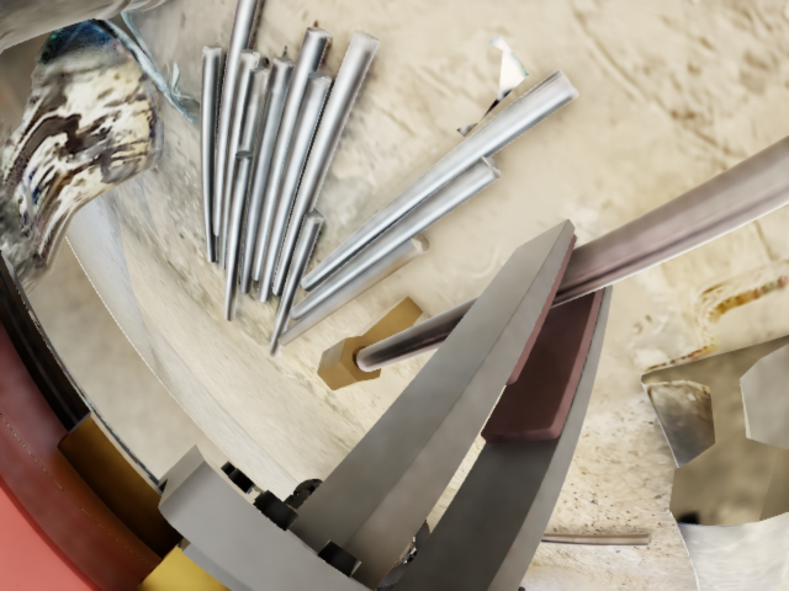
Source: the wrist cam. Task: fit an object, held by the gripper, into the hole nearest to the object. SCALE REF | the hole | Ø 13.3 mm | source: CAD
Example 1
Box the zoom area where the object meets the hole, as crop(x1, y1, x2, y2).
crop(290, 290, 420, 420)
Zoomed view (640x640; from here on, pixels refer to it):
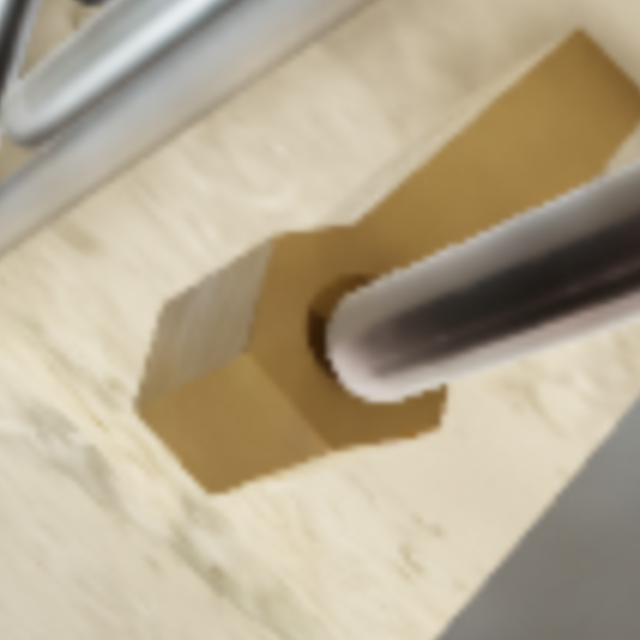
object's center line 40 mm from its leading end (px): (575, 267)
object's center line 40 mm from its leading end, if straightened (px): (583, 249)
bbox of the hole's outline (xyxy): [306, 273, 411, 390]
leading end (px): (375, 345)
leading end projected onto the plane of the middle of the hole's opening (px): (343, 359)
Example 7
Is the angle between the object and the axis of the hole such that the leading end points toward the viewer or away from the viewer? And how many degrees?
away, 2°
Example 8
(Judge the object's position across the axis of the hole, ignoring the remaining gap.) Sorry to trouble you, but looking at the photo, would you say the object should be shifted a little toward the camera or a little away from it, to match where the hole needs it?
away
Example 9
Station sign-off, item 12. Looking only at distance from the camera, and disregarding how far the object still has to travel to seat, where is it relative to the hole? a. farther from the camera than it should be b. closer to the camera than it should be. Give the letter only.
b
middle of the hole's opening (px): (359, 331)
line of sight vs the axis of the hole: 30°
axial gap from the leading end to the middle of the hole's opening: 0.76 cm
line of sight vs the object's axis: 28°
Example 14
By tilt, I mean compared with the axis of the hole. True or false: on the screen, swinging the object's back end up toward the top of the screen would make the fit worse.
False
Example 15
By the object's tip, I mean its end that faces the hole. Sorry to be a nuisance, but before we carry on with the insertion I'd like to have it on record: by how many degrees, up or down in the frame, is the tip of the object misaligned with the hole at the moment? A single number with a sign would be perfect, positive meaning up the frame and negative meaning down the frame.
+2°
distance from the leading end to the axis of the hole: 0.40 cm
